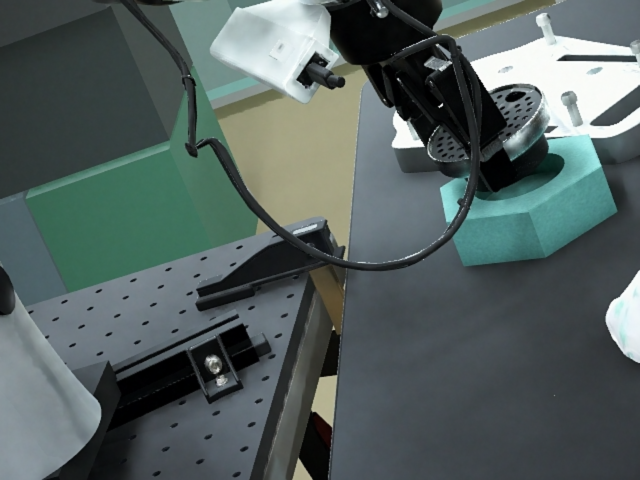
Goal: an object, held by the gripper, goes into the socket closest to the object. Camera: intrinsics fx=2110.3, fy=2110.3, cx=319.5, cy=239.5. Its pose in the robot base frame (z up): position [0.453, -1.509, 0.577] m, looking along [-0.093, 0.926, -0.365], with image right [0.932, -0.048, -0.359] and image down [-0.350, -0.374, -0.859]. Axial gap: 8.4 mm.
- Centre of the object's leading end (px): [508, 164]
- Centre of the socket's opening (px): [518, 176]
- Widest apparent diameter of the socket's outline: 96 px
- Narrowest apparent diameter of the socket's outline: 36 px
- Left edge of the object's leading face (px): [468, 185]
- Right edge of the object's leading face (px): [548, 143]
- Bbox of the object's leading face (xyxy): [468, 137, 549, 192]
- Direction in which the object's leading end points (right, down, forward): [0.49, 0.77, 0.41]
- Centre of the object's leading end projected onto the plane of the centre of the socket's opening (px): [512, 174]
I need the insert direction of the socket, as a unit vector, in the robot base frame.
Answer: [0.00, 0.00, -1.00]
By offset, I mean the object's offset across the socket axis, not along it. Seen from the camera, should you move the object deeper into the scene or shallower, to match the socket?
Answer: Shallower
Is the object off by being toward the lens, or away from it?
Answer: Away from the lens, 6.8 mm.
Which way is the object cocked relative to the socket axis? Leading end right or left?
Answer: Right
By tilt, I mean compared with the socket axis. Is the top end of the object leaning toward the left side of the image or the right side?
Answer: Left side
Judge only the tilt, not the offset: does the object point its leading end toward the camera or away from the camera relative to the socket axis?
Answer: Away
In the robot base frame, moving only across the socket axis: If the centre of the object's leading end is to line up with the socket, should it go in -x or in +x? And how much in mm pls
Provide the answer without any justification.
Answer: 3.3 mm +x
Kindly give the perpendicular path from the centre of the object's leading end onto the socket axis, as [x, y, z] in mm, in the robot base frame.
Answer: [3.3, -6.8, 0.0]
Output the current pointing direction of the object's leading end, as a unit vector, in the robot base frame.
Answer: [0.15, 0.07, -0.99]
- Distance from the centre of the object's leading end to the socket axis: 7.5 mm
